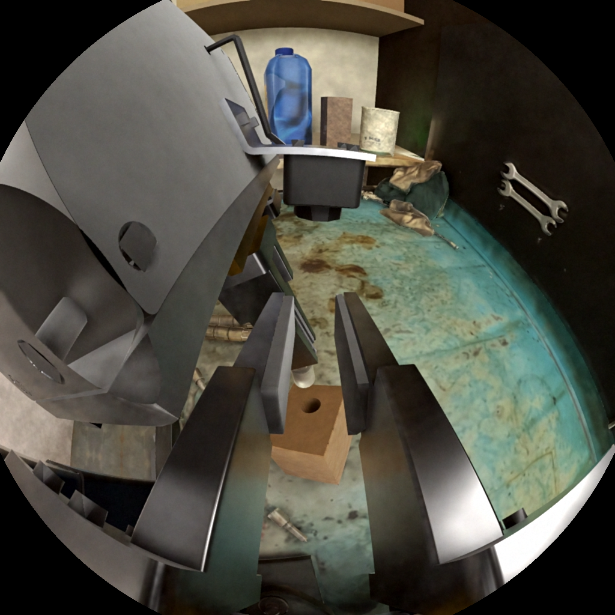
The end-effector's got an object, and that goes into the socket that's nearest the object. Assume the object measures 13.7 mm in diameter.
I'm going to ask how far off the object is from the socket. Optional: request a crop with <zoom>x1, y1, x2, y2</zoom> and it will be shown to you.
<zoom>250, 320, 350, 420</zoom>
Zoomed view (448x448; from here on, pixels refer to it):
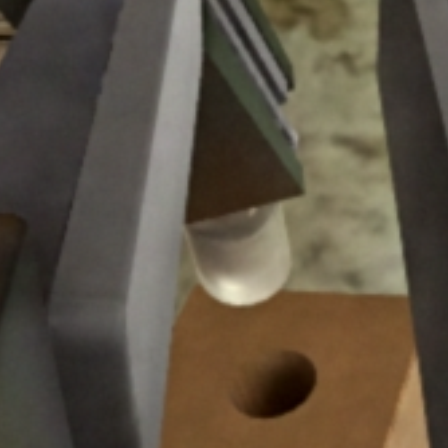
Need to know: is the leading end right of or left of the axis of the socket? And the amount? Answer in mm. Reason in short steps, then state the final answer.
Leading end at (244, 265), socket at (272, 383)
Gap along the axis ≈ 25.2 mm
Pushed straight in, it lands at (287, 373)
Its miss has a component of 17.4 px right
Scale that way ≈ 6.2 px/mm
Offset = 17.4 / 6.2 = 2.8 mm
Final answer: right, 2.8 mm
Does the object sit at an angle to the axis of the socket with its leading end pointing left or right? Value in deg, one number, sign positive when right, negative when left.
-3
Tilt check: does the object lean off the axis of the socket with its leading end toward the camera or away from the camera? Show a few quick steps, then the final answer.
If it were straight, the object would be seen about 49° from end-on
It's seen about 32° from end-on
Its rear end leans 49 - 32 = 17° toward the camera, so its leading end points away from the camera
Final answer: away
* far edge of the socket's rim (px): (260, 353)
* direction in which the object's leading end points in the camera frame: [0.12, 0.74, 0.66]
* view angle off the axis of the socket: 43°
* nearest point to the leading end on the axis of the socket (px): (227, 275)
